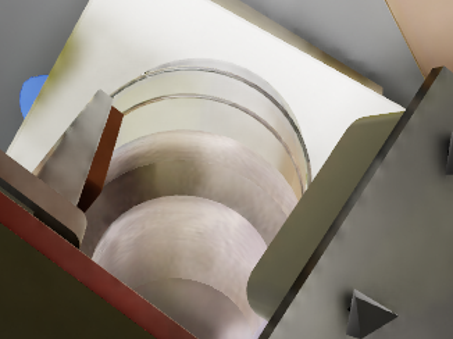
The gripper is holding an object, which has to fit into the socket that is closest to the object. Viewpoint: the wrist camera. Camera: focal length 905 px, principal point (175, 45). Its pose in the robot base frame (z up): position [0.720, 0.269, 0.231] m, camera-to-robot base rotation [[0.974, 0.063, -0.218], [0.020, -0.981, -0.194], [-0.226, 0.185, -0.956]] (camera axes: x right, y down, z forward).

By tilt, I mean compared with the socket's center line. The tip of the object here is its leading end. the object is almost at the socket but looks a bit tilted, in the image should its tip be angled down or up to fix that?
its tip should be angled down.
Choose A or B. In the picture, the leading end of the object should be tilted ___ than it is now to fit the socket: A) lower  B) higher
A
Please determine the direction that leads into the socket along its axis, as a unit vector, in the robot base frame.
[-0.28, -0.11, -0.95]
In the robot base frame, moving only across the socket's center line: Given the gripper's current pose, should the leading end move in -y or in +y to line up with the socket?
-y
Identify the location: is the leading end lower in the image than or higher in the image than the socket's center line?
higher
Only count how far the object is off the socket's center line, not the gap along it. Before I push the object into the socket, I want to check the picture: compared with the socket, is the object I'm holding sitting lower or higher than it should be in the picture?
higher
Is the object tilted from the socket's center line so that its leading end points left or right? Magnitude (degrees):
6 degrees right
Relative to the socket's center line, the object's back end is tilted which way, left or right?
left
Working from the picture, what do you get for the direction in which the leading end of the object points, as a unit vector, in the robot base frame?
[-0.18, 0.03, -0.98]
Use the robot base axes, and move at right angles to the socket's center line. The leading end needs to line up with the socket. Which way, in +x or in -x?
+x
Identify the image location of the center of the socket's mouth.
(198, 167)
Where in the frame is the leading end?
(190, 181)
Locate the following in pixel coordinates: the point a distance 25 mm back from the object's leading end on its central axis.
(186, 229)
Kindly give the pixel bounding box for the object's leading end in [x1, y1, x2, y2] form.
[71, 64, 311, 291]
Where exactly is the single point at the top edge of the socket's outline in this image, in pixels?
(198, 57)
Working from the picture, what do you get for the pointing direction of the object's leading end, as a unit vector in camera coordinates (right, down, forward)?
[0.05, -0.22, 0.97]
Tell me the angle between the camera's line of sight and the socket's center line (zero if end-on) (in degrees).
13
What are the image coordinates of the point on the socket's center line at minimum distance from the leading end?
(207, 190)
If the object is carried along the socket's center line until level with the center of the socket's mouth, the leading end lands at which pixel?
(182, 158)
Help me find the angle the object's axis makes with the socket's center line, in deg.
10
